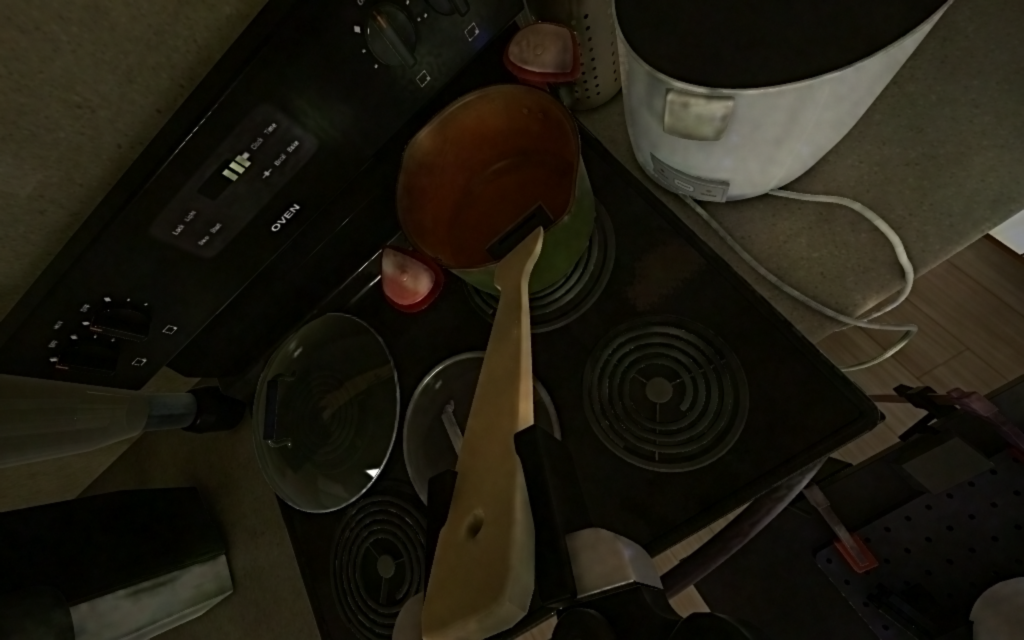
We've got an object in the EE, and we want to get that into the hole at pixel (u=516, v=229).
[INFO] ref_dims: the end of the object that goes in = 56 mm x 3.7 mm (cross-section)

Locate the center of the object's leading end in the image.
(519, 244)
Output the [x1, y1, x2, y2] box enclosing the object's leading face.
[501, 227, 539, 261]
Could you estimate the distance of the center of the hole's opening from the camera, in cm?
43.1 cm
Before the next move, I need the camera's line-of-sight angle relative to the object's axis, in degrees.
14
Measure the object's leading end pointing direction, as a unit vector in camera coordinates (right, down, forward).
[0.05, -0.44, 0.90]
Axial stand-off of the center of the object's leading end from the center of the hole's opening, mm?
Unclear from nearly end-on: probably 70 to 114 mm. A look from the side would help.
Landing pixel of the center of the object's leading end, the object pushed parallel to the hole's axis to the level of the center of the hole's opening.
(523, 228)
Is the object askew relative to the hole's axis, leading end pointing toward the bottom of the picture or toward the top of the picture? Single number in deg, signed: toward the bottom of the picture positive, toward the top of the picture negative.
-1
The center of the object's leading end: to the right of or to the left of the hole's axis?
right
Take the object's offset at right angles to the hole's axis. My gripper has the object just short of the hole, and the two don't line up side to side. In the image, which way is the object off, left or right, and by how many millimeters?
Right, 8 mm
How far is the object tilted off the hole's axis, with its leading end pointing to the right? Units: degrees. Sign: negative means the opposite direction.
-1
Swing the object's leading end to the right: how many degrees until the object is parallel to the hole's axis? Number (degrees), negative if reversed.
1
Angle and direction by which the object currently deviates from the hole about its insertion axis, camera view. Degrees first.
3° counterclockwise
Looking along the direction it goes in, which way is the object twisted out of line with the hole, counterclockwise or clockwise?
It's twisted 3° counterclockwise out of line.
